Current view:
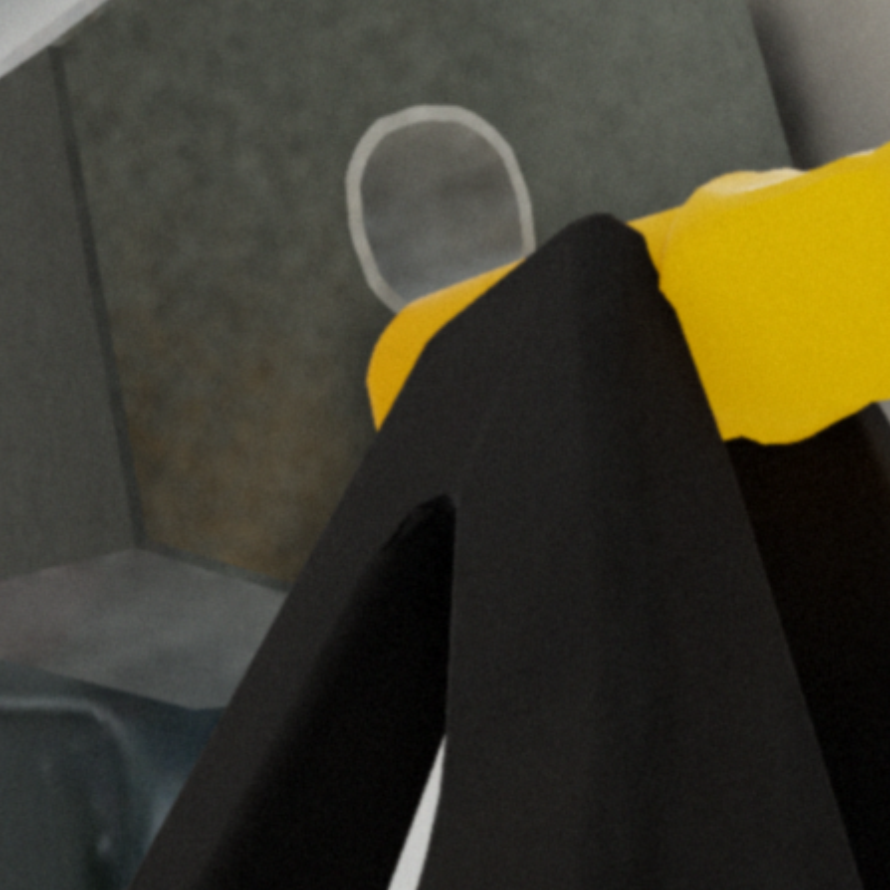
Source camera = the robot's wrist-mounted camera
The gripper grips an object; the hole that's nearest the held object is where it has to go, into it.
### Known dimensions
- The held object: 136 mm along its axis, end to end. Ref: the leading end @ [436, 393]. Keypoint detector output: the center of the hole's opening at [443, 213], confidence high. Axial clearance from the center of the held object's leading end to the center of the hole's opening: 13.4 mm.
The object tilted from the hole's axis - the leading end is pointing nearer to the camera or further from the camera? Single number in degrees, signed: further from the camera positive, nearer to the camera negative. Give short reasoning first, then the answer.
If it were straight, the object would be seen about 35° from end-on
It's seen about 31° from end-on
Its rear end leans 35 - 31 = 4° nearer to the camera, so its leading end points further from the camera
Answer: +4
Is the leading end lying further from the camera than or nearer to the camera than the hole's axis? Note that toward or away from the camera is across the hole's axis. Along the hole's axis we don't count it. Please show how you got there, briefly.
Leading end at [436, 393], hole at [443, 213]
Gap along the axis ≈ 13.4 mm
Pushed straight in, it lands at [318, 427]
Its miss has a component of 179.3 px nearer to the camera
Scale that way ≈ 12.64 px/mm
Offset = 179.3 / 12.64 = 14.2 mm
Answer: Nearer
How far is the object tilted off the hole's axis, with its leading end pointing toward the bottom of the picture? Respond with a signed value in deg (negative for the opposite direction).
0
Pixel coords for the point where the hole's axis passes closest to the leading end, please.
[558, 167]
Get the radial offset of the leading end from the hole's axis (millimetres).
17.7
